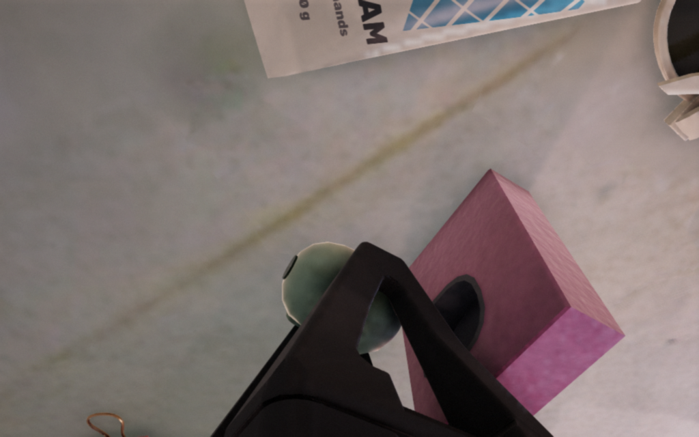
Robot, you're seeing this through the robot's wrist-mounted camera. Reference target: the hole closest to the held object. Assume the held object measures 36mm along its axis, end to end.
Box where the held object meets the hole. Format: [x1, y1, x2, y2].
[190, 97, 530, 437]
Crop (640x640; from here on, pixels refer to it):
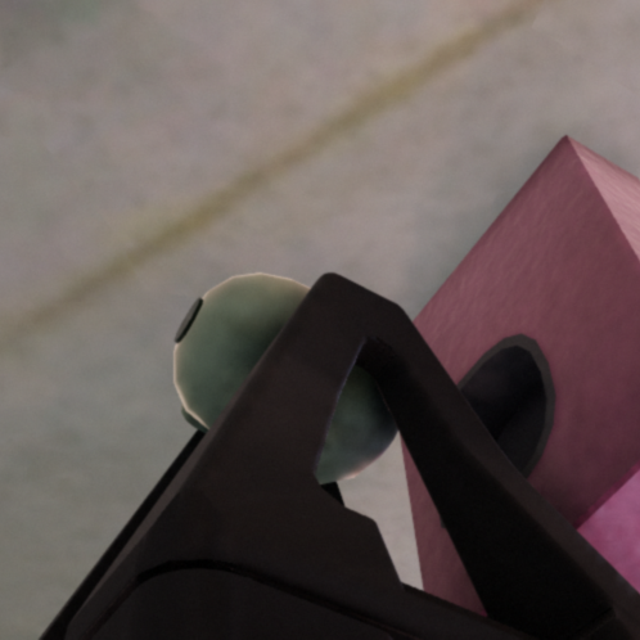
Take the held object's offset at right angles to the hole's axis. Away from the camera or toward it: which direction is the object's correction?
Toward the camera.
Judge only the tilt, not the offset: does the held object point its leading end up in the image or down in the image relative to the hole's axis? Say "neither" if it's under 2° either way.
Down
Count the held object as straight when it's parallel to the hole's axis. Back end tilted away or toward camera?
away
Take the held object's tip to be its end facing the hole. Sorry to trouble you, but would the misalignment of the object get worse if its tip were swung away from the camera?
No
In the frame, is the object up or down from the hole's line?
It's down from the line in the frame.
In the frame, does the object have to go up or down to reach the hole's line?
It has to go up in the frame.
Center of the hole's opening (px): x=486, y=430
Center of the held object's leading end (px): x=388, y=433
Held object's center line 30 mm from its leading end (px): x=222, y=339
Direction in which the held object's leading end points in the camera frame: [0.85, 0.51, 0.16]
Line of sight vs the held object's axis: 70°
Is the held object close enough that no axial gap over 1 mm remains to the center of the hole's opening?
No
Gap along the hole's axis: 15.1 mm
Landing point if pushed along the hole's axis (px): x=466, y=469
